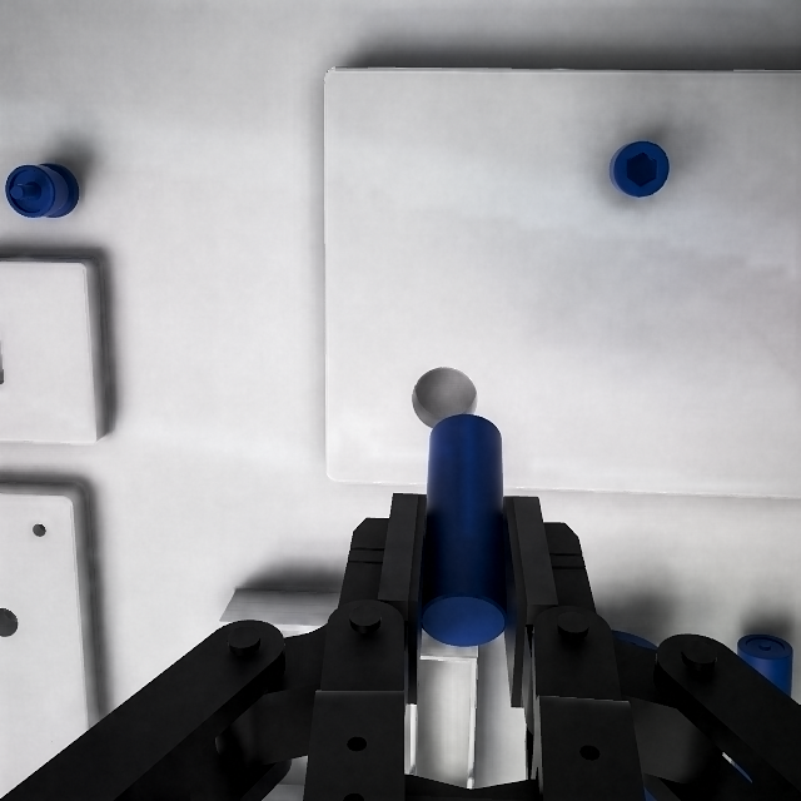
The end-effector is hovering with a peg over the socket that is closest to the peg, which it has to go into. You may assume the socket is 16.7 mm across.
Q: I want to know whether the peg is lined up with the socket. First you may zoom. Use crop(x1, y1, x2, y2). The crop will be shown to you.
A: crop(270, 360, 620, 710)
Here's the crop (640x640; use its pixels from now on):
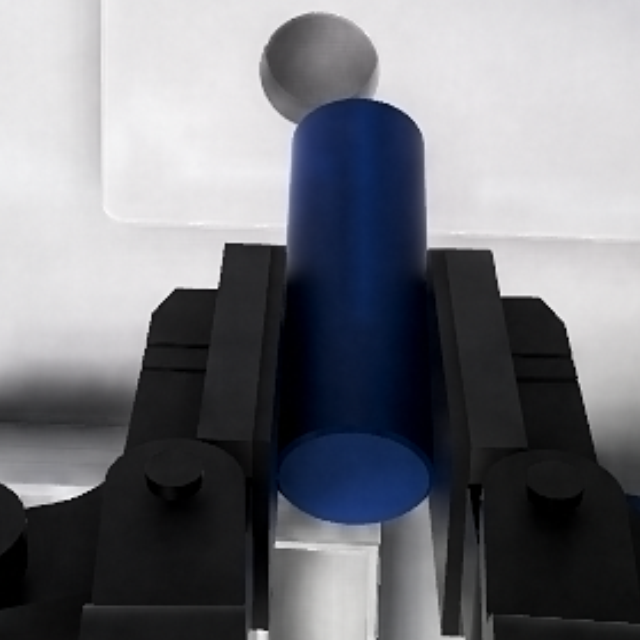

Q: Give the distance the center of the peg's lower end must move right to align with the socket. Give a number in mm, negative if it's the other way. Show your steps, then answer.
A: Leading end at [357, 145], socket at [319, 70]
Gap along the axis ≈ 36.9 mm
Pushed straight in, it lands at [358, 74]
Its miss has a component of 39.2 px right
Scale that way ≈ 7.09 px/mm
Offset = 39.2 / 7.09 = 5.5 mm
Final answer: -5.5

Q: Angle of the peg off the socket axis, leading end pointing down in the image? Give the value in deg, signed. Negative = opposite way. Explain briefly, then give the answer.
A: Leading end at [357, 145]
30 mm back along its center line: [355, 334]
If it were straight, that would be at [356, 223]
The difference has a component of 122.3 px down in the image
At about 8.91 px/mm, that's 122.3 / 8.91 = 13.7 mm
Its rear end leans asin(13.7 / 30) = 27° that way, so its leading end points up in the image
Final answer: -27

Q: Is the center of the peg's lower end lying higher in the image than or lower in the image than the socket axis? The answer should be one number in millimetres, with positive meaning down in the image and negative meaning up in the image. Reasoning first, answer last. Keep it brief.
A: Leading end at [357, 145], socket at [319, 70]
Gap along the axis ≈ 36.9 mm
Pushed straight in, it lands at [358, 74]
Its miss has a component of 3.1 px down in the image
Scale that way ≈ 6.89 px/mm
Offset = 3.1 / 6.89 = 0.4 mm
Final answer: 0.4

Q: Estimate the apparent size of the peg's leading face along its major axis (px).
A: 133

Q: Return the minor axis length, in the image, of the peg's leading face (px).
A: 97

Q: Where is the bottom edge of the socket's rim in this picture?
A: [319, 128]

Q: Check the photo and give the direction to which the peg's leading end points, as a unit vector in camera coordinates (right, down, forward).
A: [0.06, -0.65, 0.76]
